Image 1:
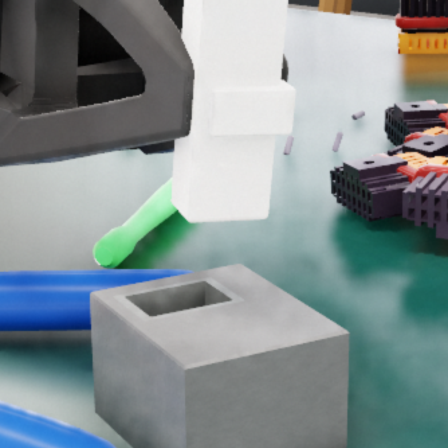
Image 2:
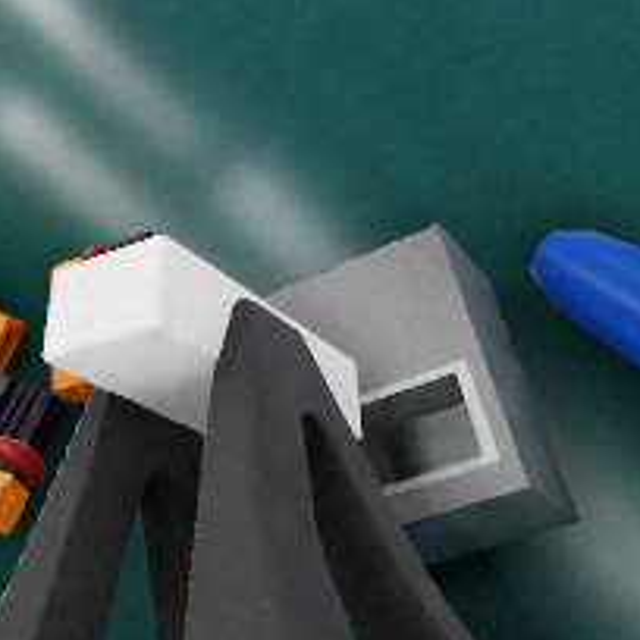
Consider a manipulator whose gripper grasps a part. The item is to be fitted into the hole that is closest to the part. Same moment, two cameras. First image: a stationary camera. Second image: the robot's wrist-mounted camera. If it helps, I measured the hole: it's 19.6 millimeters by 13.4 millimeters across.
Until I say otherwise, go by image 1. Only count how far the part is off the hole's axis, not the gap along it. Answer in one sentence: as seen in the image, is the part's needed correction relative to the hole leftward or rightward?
Its needed correction is leftward.

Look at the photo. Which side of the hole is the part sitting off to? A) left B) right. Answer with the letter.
B

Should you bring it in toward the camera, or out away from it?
In toward the camera

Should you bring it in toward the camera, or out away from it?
In toward the camera

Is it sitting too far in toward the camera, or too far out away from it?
Too far out away from it

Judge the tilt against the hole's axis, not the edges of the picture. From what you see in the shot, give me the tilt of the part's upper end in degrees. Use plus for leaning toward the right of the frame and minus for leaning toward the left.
5°

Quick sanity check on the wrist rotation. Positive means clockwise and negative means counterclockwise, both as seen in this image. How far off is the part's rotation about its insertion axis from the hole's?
9°

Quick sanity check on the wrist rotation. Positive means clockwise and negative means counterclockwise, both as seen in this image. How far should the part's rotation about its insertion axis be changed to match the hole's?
-9°

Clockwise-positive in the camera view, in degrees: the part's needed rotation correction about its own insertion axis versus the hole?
-9°

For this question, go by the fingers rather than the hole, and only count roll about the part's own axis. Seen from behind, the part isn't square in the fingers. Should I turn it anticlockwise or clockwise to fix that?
anticlockwise

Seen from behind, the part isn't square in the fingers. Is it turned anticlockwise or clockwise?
clockwise

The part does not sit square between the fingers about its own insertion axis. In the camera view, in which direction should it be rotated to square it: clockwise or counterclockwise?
Counterclockwise
